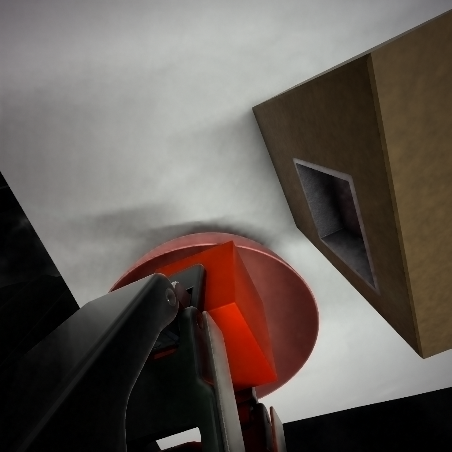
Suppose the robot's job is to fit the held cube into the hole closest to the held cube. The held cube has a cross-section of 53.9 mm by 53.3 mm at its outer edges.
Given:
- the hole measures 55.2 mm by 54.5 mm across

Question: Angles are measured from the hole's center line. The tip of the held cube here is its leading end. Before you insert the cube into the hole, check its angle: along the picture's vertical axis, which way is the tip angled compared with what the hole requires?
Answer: Down
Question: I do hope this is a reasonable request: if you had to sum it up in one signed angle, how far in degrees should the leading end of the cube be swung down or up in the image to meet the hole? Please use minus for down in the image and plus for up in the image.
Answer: +4°
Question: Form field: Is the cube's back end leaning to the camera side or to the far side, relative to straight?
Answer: The back end leans 4° to the far side.
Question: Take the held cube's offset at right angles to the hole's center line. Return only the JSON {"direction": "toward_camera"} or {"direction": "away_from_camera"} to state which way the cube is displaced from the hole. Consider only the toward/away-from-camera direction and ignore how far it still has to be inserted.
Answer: {"direction": "away_from_camera"}
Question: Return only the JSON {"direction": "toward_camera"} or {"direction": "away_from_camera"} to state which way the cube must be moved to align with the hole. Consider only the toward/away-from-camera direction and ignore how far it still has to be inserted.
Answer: {"direction": "toward_camera"}
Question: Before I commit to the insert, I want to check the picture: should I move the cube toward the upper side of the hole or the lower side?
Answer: Move it toward the upper side in the picture.
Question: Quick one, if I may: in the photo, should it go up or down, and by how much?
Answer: Up, 23.7 mm
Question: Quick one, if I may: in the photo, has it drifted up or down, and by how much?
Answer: Down, 23.7 mm
